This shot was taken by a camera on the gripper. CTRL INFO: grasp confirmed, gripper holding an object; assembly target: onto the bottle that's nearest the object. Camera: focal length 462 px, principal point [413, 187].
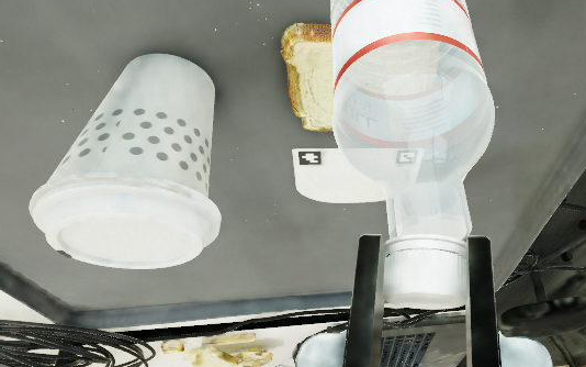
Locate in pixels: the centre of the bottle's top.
[432, 236]
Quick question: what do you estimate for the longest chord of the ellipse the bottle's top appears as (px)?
70 px
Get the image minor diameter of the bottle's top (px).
31 px
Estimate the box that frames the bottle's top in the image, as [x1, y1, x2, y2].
[398, 219, 467, 251]
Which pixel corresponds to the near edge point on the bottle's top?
[430, 220]
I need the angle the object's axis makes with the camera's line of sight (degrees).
72 degrees
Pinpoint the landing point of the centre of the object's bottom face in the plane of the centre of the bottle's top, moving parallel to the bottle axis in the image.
[424, 232]
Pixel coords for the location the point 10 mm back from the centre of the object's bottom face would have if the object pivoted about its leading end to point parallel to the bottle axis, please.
[432, 278]
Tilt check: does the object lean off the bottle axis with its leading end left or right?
right
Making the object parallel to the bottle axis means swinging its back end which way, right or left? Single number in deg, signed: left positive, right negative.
-10
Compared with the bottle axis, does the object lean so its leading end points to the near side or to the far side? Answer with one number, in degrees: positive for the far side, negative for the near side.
-6
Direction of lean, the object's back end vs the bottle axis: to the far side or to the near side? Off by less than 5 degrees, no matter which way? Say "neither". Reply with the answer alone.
far side
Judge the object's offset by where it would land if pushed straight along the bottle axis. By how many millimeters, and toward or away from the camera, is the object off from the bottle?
3.6 mm toward the camera.
